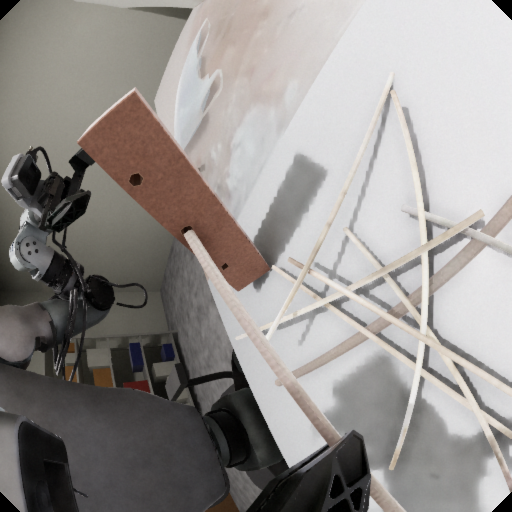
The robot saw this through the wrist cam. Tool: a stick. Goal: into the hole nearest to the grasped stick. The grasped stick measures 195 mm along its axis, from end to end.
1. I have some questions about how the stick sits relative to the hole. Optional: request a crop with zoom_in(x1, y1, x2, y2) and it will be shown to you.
zoom_in(170, 210, 270, 310)
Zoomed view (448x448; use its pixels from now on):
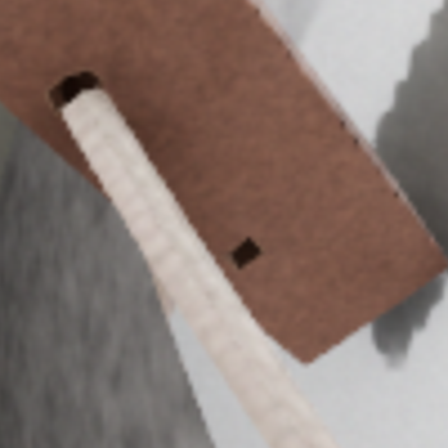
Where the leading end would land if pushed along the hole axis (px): (81, 93)
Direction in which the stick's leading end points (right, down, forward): [-0.54, -0.65, 0.53]
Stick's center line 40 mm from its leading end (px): (228, 334)
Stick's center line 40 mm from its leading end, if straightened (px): (179, 338)
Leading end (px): (87, 110)
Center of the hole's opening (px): (78, 95)
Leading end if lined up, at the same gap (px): (85, 113)
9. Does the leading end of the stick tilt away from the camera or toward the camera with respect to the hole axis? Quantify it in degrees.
Toward, 4.7°
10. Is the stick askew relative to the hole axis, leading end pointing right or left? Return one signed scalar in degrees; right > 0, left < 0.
-7.1
